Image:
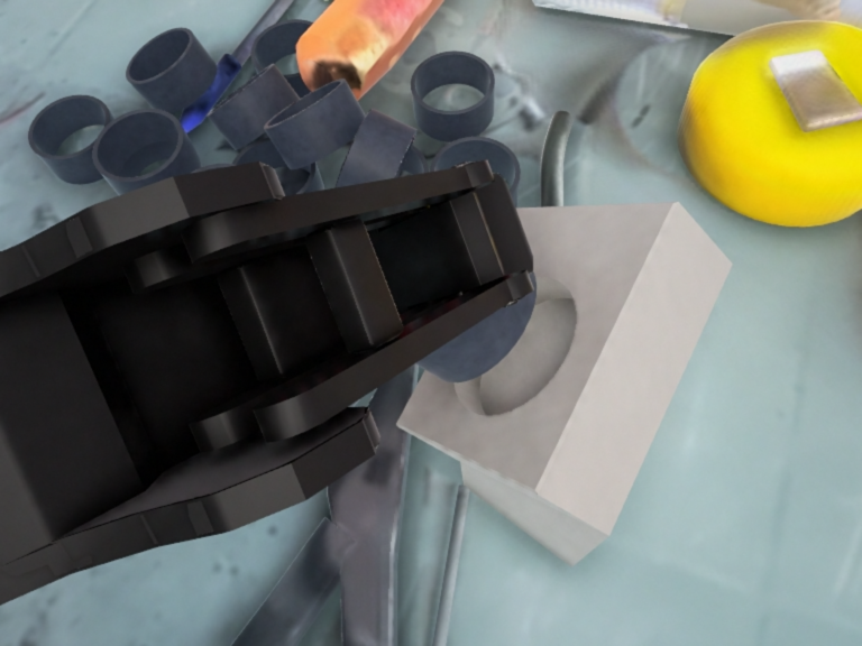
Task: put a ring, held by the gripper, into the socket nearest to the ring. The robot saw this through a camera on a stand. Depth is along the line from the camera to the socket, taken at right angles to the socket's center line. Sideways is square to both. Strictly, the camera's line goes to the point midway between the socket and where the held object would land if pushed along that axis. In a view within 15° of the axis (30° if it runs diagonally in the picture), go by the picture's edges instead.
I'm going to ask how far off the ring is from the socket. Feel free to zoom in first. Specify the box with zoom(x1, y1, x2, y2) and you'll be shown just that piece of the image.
zoom(340, 240, 600, 500)
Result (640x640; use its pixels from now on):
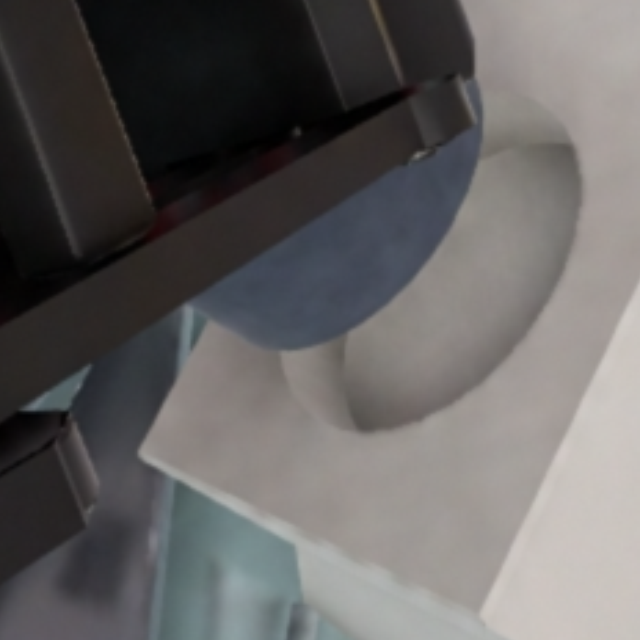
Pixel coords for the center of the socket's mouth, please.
[419, 255]
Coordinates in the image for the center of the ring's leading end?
[338, 188]
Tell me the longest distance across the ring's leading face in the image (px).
359 px
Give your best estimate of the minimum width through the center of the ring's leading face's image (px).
210 px
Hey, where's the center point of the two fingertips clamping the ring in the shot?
[235, 32]
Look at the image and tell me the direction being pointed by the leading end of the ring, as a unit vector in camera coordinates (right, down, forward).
[0.69, 0.47, 0.54]
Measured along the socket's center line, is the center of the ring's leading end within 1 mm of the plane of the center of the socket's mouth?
no
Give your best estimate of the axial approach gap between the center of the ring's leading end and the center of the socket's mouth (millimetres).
8.6 mm
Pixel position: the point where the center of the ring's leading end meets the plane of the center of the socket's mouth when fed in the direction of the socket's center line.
[404, 237]
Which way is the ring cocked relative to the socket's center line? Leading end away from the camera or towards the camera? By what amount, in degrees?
away, 1°
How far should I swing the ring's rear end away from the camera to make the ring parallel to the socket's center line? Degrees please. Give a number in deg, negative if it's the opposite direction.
1
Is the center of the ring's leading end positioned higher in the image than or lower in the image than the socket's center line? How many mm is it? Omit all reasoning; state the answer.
higher, 0.4 mm
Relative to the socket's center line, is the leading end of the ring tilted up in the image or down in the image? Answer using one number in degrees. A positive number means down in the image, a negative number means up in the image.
0
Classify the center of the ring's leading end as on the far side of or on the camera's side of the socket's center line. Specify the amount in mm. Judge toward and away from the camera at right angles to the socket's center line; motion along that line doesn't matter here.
far side, 3.1 mm
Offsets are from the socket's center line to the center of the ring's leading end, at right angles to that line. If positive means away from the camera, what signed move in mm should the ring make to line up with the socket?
-3.1 mm
